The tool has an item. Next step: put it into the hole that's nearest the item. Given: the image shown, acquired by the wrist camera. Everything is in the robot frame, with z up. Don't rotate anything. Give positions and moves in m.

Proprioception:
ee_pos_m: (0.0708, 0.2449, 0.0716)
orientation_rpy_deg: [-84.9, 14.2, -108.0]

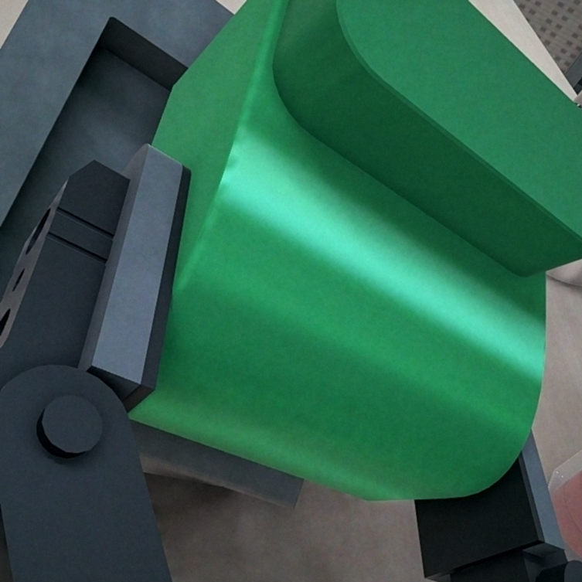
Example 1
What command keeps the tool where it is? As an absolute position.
(0.0708, 0.2449, 0.0716)
